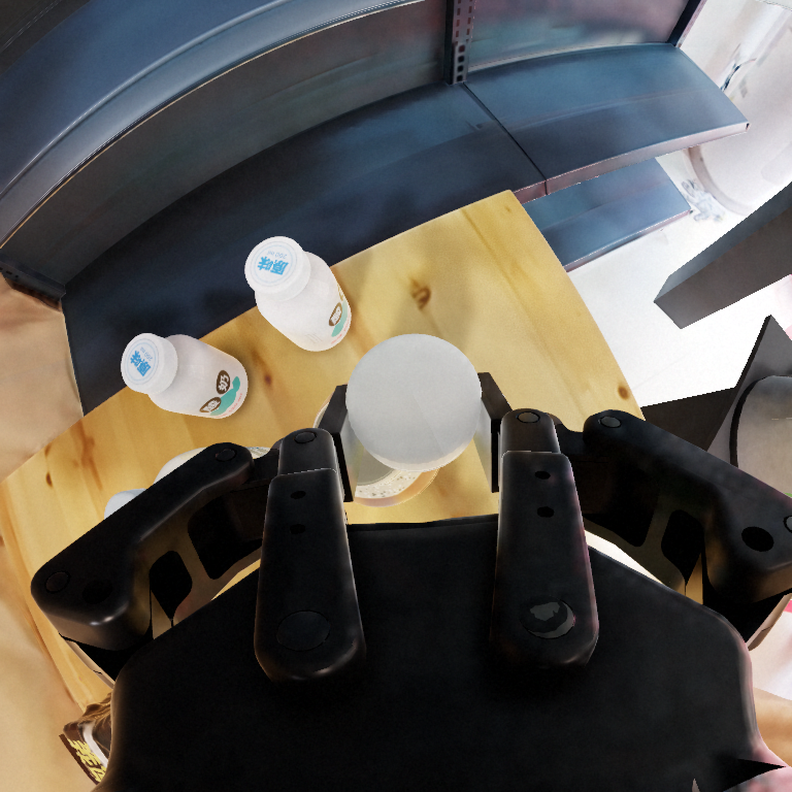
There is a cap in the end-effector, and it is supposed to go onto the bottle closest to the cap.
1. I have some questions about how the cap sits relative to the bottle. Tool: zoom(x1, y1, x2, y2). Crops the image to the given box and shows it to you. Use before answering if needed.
zoom(270, 240, 640, 610)
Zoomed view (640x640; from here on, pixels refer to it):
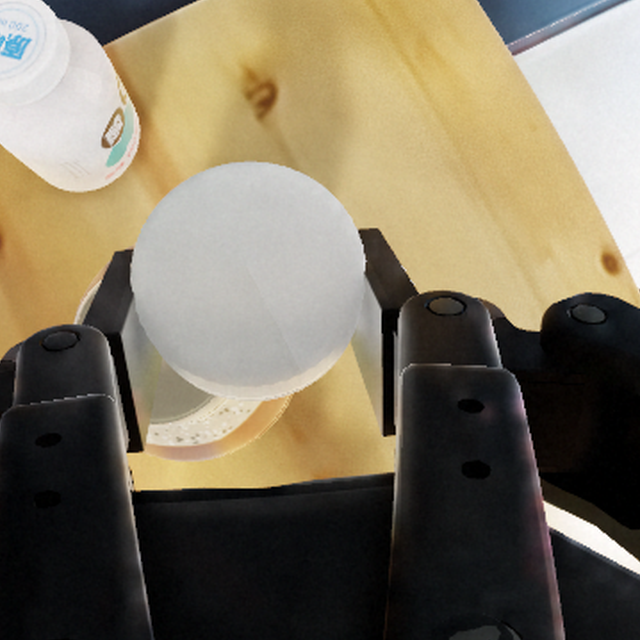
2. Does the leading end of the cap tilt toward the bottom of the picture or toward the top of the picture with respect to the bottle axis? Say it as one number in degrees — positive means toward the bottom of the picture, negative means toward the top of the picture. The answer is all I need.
11.4
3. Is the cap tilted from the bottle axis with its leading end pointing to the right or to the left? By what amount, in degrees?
right, 2.5°
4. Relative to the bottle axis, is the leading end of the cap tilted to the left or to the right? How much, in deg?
right, 2.5°
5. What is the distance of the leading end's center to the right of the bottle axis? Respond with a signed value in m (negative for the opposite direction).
0.0187
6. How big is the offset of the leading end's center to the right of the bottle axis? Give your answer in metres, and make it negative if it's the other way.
0.0187
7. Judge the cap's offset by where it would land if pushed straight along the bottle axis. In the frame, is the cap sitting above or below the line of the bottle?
Above
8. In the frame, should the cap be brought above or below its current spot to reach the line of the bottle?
Below
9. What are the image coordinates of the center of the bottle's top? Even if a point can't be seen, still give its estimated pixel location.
[153, 343]
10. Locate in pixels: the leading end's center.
[252, 294]
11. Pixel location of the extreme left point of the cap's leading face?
[145, 295]
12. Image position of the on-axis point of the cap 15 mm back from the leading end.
[246, 268]
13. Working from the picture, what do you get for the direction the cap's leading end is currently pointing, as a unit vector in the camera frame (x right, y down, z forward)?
[0.10, 0.31, 0.94]
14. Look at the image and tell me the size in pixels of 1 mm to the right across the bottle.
5.2
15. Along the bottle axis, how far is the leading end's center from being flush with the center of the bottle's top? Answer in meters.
Can't tell exactly from nearly end-on: roughly 0.0000 to 0.0130 m. A look from the side would settle it.
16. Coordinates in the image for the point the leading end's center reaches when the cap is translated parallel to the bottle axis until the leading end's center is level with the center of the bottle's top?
[252, 296]
